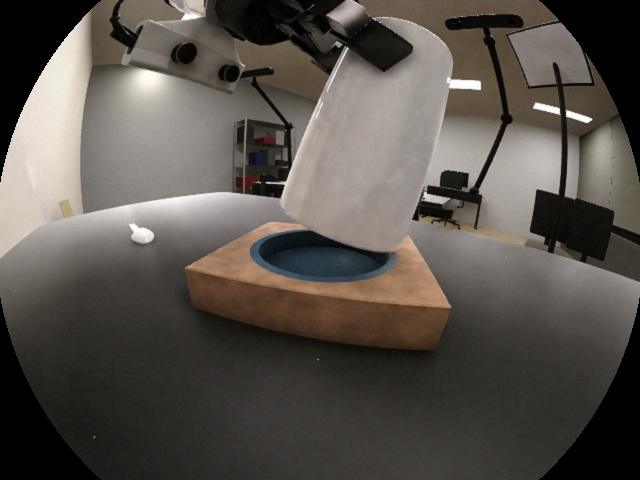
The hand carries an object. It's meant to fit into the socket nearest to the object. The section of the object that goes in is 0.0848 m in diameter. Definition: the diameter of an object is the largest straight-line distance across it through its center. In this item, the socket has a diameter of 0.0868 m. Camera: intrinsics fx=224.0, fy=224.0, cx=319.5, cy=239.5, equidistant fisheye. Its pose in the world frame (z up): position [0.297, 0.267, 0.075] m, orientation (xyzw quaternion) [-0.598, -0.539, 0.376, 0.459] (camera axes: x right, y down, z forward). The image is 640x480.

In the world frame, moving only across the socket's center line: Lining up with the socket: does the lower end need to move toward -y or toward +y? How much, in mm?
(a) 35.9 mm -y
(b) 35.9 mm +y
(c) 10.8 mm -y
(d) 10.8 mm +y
c

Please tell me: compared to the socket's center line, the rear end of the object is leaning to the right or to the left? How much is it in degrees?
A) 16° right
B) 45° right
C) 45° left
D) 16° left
A

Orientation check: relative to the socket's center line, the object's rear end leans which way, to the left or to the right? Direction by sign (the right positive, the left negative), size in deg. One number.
+16

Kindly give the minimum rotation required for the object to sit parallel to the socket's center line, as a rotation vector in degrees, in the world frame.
[15, -7, 0]

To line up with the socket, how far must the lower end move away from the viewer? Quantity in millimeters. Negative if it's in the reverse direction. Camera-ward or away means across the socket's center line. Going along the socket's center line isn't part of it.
-3.6

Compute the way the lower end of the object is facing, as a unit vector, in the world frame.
[-0.11, -0.26, -0.96]

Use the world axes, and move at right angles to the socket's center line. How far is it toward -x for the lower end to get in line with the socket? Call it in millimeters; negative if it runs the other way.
-1.4

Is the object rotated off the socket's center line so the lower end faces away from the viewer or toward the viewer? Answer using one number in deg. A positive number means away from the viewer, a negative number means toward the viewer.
+3

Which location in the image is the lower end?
[341, 221]

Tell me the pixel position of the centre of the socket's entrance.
[324, 247]

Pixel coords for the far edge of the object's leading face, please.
[341, 208]

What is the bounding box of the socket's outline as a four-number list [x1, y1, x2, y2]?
[258, 231, 388, 277]

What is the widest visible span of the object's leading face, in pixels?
129

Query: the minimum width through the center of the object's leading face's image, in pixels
34

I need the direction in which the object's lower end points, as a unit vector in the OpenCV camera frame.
[-0.32, 0.88, 0.35]

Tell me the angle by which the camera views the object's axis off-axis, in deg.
76

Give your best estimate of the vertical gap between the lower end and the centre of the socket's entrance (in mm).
18.1

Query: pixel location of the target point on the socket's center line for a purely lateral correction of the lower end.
[325, 221]
